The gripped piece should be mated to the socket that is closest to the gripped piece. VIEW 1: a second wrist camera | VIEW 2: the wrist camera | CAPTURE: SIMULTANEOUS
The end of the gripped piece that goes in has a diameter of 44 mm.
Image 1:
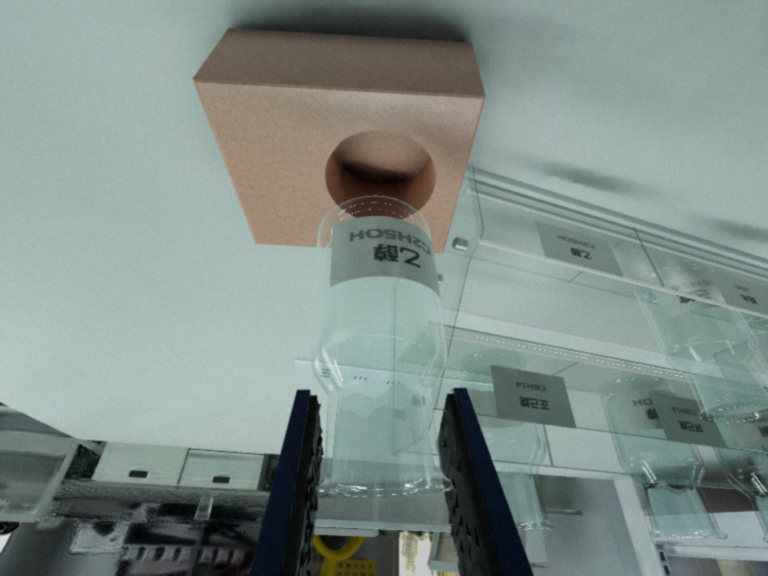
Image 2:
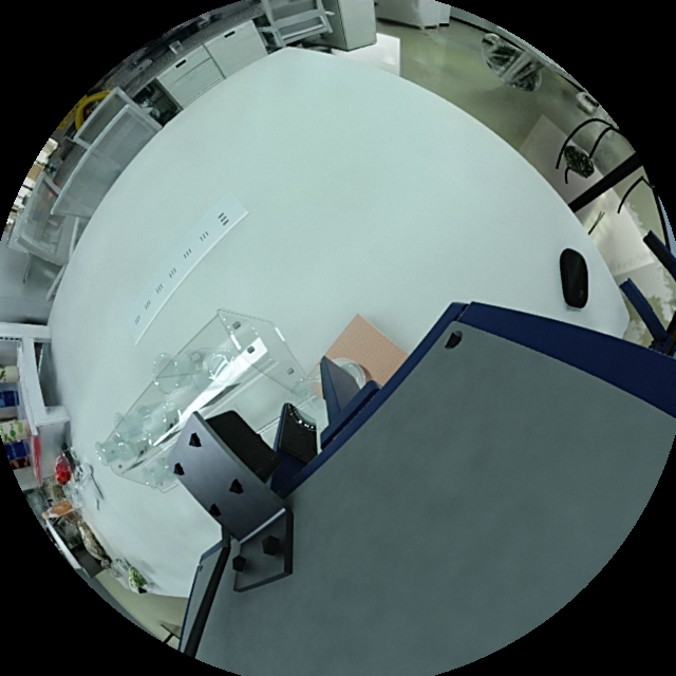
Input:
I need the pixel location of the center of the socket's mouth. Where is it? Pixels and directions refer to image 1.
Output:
x=379, y=182

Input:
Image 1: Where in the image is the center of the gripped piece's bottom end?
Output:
x=373, y=235

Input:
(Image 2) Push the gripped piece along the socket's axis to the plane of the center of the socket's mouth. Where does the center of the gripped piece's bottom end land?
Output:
x=345, y=377

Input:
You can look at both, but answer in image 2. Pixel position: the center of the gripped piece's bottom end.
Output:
x=343, y=380

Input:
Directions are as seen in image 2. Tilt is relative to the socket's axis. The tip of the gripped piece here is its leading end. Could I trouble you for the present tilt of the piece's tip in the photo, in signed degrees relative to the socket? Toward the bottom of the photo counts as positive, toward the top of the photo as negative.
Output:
-2°

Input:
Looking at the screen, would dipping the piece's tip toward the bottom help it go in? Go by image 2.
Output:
Yes

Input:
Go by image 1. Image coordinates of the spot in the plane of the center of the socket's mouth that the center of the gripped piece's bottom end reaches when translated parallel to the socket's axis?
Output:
x=376, y=200

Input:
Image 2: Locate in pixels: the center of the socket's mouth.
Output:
x=352, y=384

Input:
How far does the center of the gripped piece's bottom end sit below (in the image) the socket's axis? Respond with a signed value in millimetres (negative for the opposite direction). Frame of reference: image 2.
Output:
-7.2

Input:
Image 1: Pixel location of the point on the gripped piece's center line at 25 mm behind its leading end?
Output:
x=375, y=288

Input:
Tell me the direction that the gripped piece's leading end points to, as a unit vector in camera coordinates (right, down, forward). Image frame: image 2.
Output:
[0.23, 0.00, 0.97]

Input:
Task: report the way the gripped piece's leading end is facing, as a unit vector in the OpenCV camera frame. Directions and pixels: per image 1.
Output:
[-0.04, -0.84, 0.53]

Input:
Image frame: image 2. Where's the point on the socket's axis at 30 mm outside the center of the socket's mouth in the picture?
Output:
x=349, y=389

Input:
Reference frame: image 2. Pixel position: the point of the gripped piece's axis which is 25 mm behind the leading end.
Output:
x=337, y=385

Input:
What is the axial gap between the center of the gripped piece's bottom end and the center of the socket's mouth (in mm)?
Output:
20.4 mm

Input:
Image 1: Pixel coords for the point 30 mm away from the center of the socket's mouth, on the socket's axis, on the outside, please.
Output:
x=376, y=236
